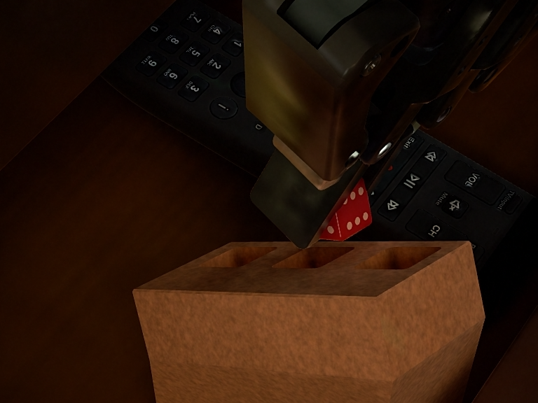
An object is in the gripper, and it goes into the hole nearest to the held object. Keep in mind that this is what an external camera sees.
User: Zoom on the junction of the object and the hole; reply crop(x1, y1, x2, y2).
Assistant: crop(210, 90, 450, 330)
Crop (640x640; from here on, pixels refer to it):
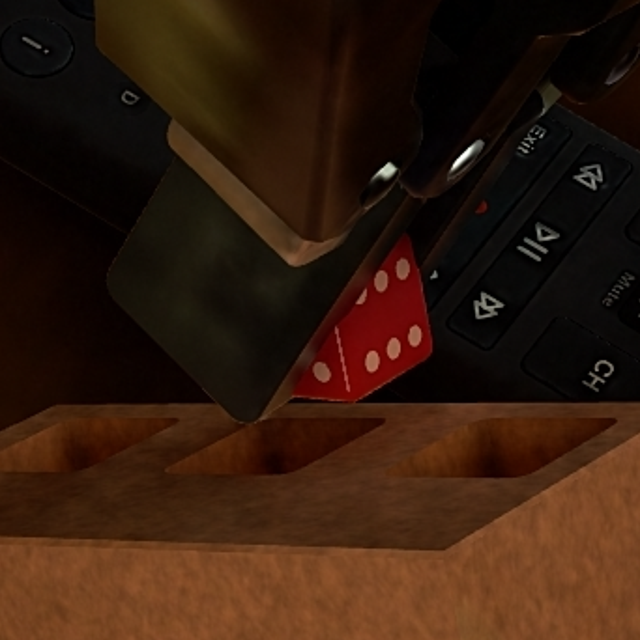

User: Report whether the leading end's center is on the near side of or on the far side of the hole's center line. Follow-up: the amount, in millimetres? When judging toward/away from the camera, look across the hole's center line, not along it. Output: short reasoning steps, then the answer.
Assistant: Leading end at (343, 377), hole at (275, 445)
Gap along the axis ≈ 5.8 mm
Pushed straight in, it lands at (355, 432)
Its miss has a component of 4.5 px to the near side
Scale that way ≈ 2.53 px/mm
Offset = 4.5 / 2.53 = 1.8 mm
Final answer: 1.8 mm to the near side

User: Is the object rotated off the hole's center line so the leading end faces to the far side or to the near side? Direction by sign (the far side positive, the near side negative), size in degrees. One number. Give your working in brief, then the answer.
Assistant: If it were straight, the object would be seen about 76° from end-on
It's seen about 71° from end-on
Its tail end leans 76 - 71 = 5° to the near side, so its leading end points to the far side
Final answer: 5

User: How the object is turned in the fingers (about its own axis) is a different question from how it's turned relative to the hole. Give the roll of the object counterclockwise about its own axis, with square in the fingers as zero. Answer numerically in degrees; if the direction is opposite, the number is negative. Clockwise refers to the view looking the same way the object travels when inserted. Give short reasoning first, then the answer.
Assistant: Across its leading end, its midline runs from (289, 372) to (399, 382)
Square in the fingers, that would run from (288, 373) to (401, 381)
So it's rolled about 2° clockwise
Final answer: -2

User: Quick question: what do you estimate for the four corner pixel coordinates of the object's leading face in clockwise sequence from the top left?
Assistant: (246, 398), (331, 347), (441, 356), (356, 408)

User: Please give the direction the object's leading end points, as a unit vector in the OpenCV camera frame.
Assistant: [0.19, 0.94, 0.29]

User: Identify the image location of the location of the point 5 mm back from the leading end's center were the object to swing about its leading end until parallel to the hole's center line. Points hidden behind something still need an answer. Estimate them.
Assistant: (333, 329)
